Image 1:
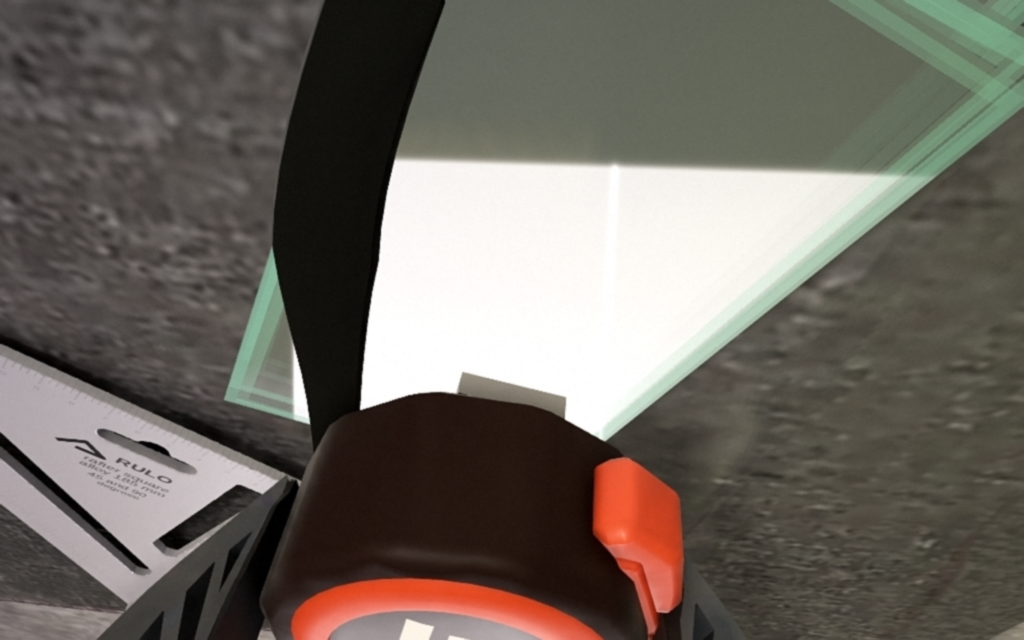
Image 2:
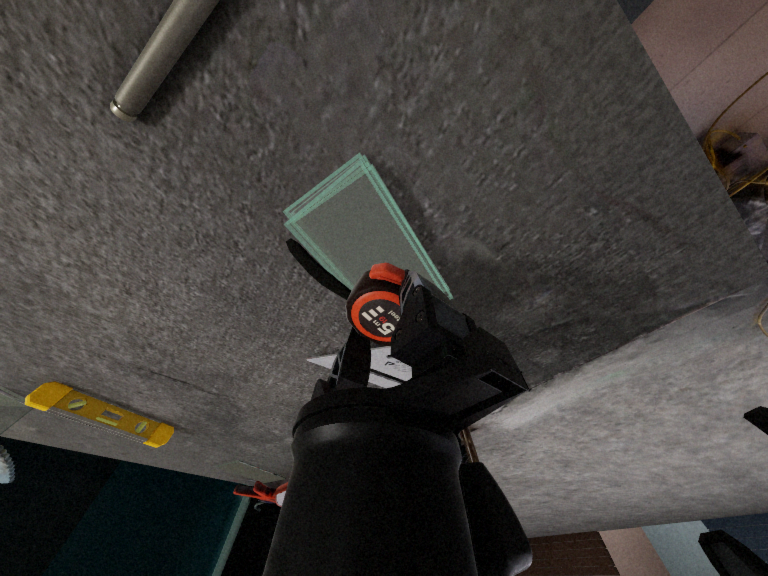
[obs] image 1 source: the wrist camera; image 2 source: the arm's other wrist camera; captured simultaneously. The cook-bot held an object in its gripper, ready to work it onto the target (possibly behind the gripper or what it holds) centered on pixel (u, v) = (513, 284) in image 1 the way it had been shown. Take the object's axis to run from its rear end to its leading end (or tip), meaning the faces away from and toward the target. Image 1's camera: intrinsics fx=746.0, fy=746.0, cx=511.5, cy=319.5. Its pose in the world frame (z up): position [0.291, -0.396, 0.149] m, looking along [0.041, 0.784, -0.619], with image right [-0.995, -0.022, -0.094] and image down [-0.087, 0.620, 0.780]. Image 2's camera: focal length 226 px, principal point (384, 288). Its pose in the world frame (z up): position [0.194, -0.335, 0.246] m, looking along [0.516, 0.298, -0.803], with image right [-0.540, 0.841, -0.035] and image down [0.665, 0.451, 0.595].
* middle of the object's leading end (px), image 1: (422, 349)
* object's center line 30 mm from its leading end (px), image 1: (380, 511)
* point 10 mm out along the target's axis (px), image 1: (508, 325)
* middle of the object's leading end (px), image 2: (355, 282)
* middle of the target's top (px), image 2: (372, 263)
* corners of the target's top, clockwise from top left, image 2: (280, 222), (361, 159), (447, 297), (379, 327)
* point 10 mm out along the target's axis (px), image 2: (371, 269)
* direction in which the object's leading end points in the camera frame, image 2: [0.15, -0.54, 0.83]
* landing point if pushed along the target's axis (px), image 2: (358, 269)
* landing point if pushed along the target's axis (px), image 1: (443, 248)
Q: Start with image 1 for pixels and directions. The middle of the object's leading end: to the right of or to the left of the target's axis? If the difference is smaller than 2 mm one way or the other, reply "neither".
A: left
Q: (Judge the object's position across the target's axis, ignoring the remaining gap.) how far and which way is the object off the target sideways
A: 13.7 mm left
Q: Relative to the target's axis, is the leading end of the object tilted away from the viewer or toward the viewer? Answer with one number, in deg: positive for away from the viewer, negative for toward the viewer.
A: 7.0
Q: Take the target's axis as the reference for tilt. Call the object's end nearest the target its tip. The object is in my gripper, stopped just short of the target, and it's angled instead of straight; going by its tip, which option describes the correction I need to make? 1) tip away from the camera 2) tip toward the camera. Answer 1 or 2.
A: 2
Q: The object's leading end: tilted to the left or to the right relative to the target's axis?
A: right
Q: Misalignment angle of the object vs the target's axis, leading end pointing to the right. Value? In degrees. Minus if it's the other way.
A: 1.6
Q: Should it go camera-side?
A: No.
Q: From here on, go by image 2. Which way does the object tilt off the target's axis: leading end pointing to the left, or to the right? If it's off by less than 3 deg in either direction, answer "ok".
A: right
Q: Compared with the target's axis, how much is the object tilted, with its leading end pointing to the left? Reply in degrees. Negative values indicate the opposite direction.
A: -7.0
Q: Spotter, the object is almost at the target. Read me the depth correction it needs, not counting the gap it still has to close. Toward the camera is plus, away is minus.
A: +9.1 mm
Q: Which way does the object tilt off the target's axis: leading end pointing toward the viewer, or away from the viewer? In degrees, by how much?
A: away, 1.8 deg
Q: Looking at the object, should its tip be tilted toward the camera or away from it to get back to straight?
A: toward
